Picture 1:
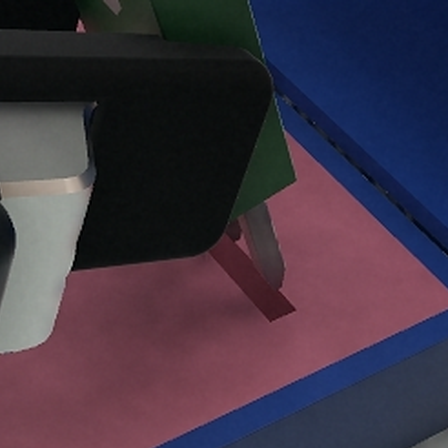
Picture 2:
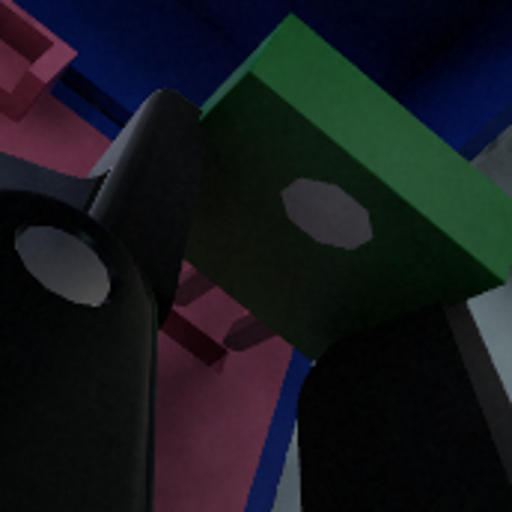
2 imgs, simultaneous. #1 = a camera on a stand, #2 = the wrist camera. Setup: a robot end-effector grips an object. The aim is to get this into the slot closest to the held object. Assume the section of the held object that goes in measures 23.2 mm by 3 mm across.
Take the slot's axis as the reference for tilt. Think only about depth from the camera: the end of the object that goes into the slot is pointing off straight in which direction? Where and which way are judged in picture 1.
Away from the camera

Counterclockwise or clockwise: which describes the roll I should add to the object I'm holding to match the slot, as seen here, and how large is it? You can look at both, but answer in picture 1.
Counterclockwise, 2°.

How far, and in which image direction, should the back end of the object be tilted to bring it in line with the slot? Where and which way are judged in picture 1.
14° to the right

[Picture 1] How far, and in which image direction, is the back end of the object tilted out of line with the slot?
14° to the left

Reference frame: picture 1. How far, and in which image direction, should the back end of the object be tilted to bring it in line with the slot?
14° to the right
